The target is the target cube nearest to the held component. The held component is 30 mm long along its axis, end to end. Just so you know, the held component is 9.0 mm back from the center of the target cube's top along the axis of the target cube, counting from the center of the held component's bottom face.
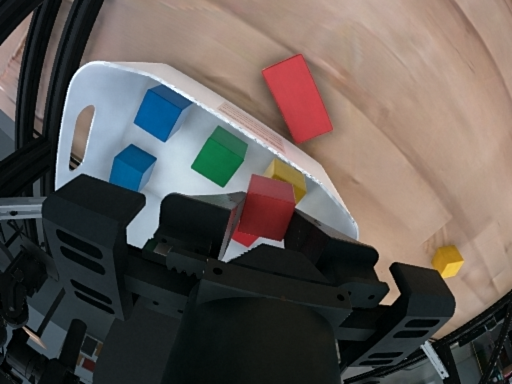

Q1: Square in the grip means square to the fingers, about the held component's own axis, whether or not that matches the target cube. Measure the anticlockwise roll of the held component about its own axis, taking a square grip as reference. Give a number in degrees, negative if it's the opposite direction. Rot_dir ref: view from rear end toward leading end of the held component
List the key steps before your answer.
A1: Across its leading end, its midline runs from (246, 191) to (286, 201)
Square in the fingers, that would run from (246, 190) to (286, 202)
So it's rolled about 2° anticlockwise
Answer: 2
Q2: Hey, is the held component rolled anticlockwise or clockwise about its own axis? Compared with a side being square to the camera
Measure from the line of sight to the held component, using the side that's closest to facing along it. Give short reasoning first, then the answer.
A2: Across its leading end, its midline runs from (246, 191) to (286, 201)
Square to the camera, that would run from (246, 195) to (287, 197)
So it's rolled about 13° clockwise
Answer: clockwise
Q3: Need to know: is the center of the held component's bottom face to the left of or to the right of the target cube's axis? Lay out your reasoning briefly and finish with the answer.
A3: Leading end at (266, 196), target cube at (280, 197)
Gap along the axis ≈ 9.0 mm
Pushed straight on, it lands at (267, 189)
Its miss has a component of 13.2 px to the left
Scale that way ≈ 1.32 px/mm
Offset = 13.2 / 1.32 = 10.0 mm
Answer: left
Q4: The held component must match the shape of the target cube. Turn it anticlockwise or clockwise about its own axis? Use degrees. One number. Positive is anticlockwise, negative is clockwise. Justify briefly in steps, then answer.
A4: Across its leading end, its midline runs from (246, 191) to (286, 201)
Matched to the target cube, that would run from (248, 186) to (284, 206)
So it's rolled about 16° anticlockwise
Answer: -16
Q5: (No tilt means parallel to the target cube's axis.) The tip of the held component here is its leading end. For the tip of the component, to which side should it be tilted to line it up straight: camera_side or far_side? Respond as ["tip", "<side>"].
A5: ["tip", "camera_side"]
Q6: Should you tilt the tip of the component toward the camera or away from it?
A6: toward
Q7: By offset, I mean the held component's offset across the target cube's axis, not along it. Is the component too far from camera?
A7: No
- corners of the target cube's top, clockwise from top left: (274, 173), (307, 192), (285, 218), (253, 202)
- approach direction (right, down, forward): [0.08, -0.54, 0.83]
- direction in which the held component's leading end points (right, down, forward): [0.06, -0.44, 0.90]
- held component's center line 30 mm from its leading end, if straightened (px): (264, 223)
